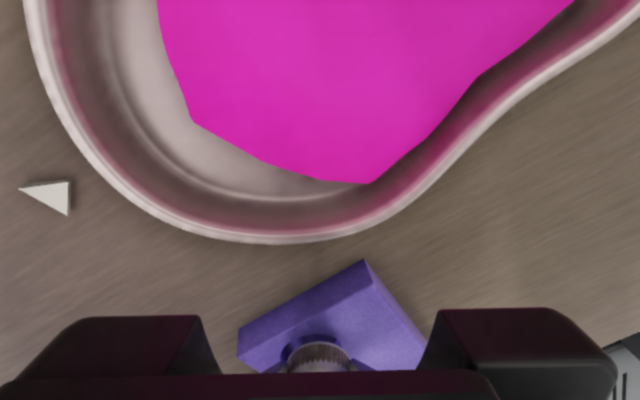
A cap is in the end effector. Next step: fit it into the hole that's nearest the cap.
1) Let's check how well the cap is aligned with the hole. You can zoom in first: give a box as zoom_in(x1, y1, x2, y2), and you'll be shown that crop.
zoom_in(260, 270, 390, 400)
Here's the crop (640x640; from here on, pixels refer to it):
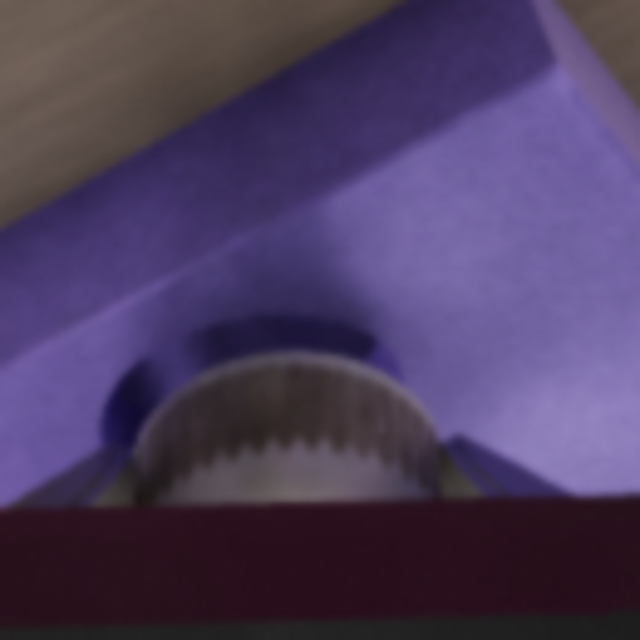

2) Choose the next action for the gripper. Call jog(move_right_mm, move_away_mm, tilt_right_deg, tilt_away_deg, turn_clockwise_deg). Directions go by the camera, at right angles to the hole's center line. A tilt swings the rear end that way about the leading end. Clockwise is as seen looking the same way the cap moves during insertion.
jog(-2.5, -0.2, 6, 10, 0)

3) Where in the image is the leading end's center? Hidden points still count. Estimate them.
(287, 466)

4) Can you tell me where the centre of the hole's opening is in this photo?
(254, 413)

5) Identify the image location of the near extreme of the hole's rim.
(239, 318)

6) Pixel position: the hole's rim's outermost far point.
(267, 499)

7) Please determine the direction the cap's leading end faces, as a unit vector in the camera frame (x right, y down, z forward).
[-0.04, -0.38, 0.93]

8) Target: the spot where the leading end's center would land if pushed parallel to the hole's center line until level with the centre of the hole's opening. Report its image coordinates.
(279, 410)

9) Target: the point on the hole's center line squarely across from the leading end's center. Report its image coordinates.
(262, 470)
